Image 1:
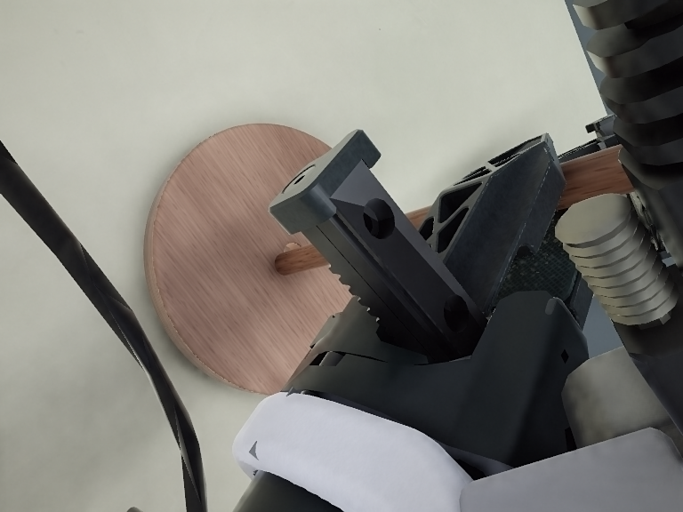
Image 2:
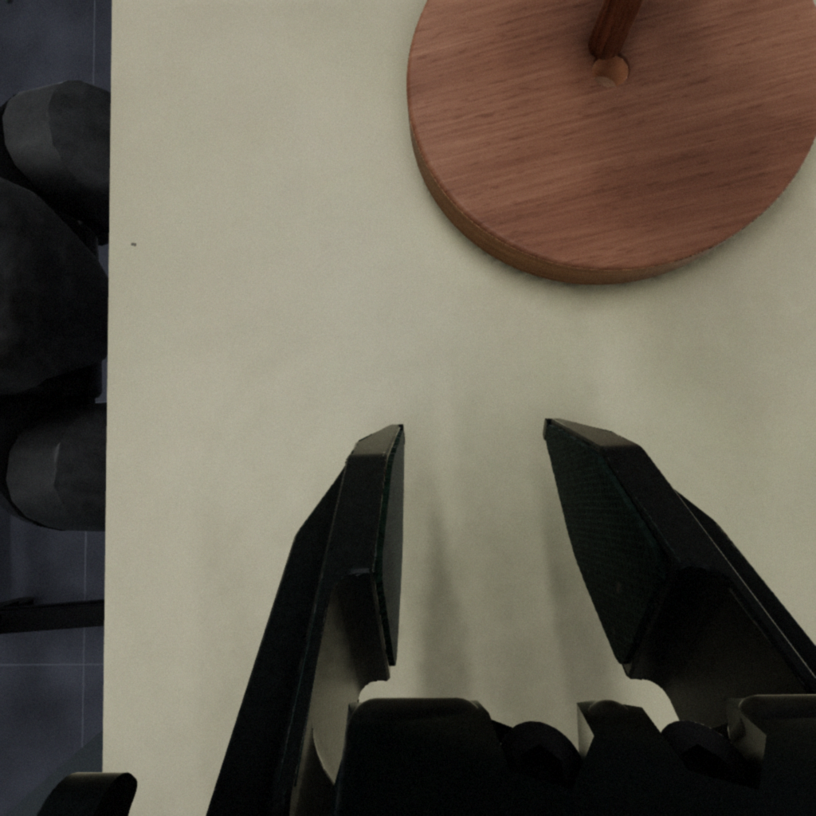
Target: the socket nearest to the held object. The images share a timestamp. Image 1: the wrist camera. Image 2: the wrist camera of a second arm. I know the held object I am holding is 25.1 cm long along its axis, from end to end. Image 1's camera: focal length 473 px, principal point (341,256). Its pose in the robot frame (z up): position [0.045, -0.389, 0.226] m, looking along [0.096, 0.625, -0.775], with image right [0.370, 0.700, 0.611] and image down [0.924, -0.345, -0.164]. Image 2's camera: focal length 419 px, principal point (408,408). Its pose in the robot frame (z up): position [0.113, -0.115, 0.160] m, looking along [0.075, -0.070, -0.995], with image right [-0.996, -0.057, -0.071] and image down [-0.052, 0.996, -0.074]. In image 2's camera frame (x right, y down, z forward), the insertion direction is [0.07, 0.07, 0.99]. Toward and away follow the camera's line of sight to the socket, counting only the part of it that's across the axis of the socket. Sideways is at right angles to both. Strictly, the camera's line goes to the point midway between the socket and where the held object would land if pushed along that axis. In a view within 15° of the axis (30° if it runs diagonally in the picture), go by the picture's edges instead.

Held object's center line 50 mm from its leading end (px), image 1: (341,248)
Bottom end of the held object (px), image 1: (284,264)
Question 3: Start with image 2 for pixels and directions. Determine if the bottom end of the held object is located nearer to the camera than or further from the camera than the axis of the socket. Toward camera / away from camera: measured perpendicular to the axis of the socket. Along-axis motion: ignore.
Further
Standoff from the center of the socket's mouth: 0 mm
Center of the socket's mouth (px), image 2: (611,69)
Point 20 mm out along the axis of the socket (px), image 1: (315,247)
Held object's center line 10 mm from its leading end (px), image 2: (616,16)
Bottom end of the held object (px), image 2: (604,45)
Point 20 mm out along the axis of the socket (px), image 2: (637,11)
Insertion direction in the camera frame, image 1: [-0.61, 0.16, 0.77]
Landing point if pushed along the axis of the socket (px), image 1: (283,264)
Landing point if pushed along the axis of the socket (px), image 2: (604,46)
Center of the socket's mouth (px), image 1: (294,254)
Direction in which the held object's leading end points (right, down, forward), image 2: [0.07, 0.10, 0.99]
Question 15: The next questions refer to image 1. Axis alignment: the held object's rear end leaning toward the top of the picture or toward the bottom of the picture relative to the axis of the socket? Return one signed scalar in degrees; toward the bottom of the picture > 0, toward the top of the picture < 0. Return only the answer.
0
